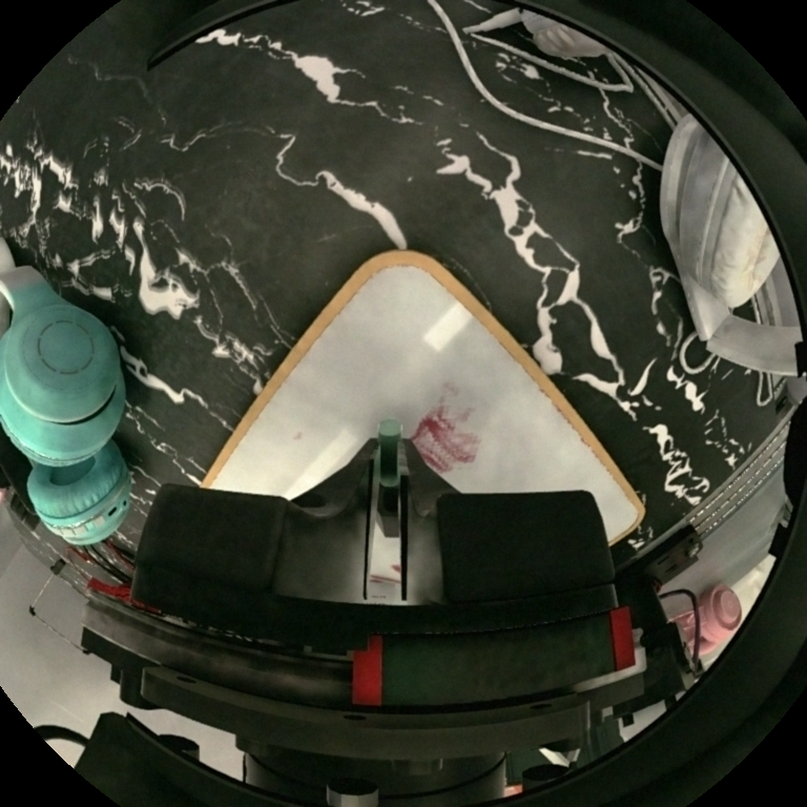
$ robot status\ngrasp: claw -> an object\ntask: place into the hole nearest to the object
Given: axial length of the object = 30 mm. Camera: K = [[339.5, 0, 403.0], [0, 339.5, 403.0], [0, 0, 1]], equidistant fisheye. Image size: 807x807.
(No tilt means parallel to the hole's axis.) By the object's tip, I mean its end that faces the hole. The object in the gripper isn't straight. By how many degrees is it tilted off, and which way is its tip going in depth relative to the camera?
12.5°, tip toward the camera
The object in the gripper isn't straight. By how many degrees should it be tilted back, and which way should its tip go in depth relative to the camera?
12.5°, tip away from the camera
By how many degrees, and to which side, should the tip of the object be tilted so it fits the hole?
5.0° to the right
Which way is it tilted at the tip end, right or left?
left
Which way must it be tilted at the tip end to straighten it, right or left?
right
